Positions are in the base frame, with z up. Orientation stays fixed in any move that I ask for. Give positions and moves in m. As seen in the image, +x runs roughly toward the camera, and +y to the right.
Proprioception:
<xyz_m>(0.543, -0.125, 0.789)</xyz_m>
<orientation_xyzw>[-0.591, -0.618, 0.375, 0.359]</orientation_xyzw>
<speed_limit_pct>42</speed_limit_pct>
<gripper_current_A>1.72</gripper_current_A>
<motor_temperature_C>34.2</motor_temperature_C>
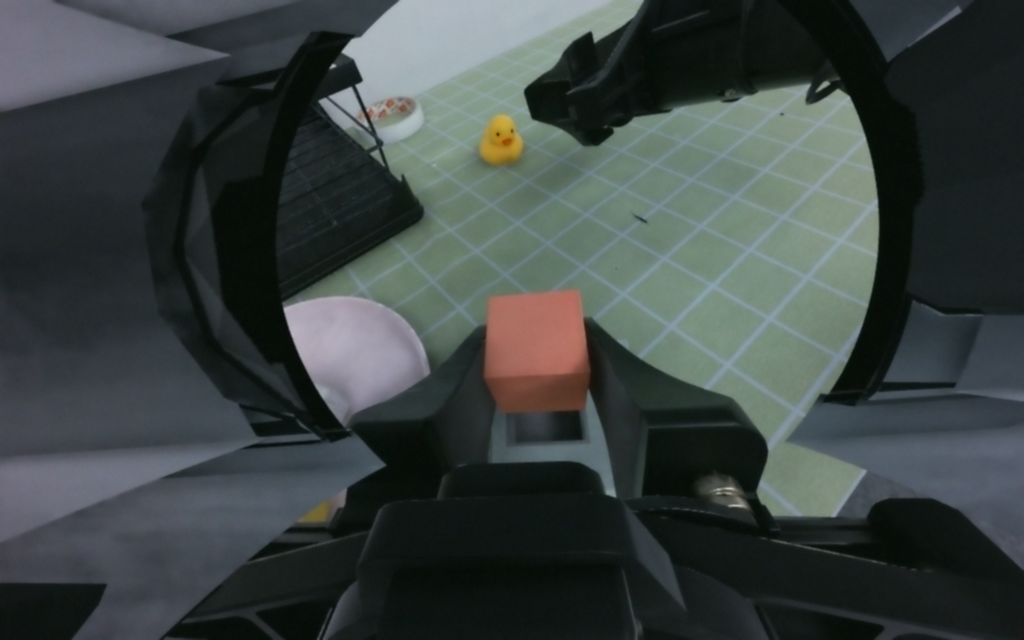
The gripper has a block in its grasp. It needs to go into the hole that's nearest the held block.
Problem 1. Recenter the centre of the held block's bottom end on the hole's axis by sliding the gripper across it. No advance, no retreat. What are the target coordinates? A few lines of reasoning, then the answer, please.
Now at (0.543, -0.125, 0.789)
Move by (0.005, 0.000, 0.000)
x: 0.543 + 0.005 = 0.548
y: -0.125 + 0.000 = -0.125
z: 0.789 + 0.000 = 0.789
=> (0.548, -0.125, 0.789)
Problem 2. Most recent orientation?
[-0.591, -0.618, 0.375, 0.359]
